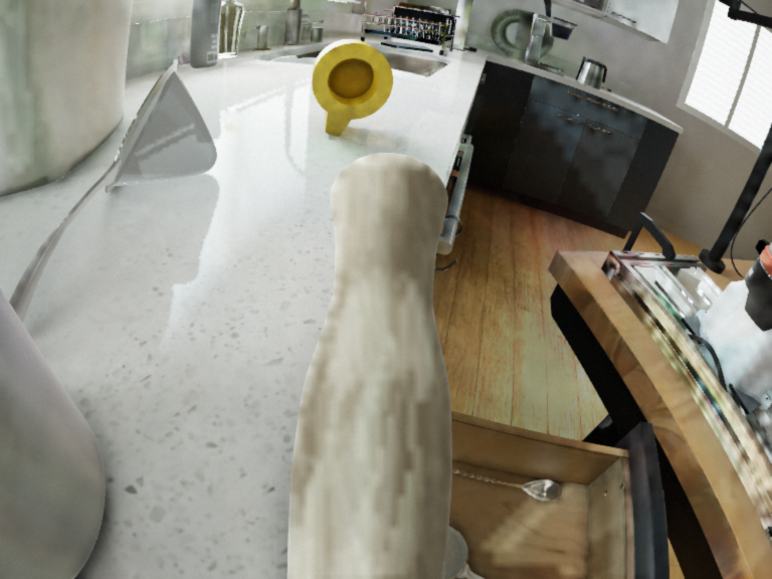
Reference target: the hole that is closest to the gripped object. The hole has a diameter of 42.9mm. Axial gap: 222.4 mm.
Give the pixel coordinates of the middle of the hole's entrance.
(352, 82)

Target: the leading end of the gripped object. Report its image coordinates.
(389, 187)

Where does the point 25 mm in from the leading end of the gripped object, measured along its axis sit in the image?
(385, 250)

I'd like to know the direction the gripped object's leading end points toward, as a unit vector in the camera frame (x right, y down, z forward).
[0.05, -0.90, 0.43]

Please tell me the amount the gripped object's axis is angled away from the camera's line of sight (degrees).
49

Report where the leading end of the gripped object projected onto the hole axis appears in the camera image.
(408, 205)

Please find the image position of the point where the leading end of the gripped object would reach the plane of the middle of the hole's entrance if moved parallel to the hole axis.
(344, 74)

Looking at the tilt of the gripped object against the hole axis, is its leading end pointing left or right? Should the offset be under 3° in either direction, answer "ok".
Right

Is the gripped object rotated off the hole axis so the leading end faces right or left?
Right

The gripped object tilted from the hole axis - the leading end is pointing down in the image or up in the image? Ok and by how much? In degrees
22° up

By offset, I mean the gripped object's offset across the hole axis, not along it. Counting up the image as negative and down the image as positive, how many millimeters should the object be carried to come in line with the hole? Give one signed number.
+8 mm

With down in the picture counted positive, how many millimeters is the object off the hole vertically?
-8 mm

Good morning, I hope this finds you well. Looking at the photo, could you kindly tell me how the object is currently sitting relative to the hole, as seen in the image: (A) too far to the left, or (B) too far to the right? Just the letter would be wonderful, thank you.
A

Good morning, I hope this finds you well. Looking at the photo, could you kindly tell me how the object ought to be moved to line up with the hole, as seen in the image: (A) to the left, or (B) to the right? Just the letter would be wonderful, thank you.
B
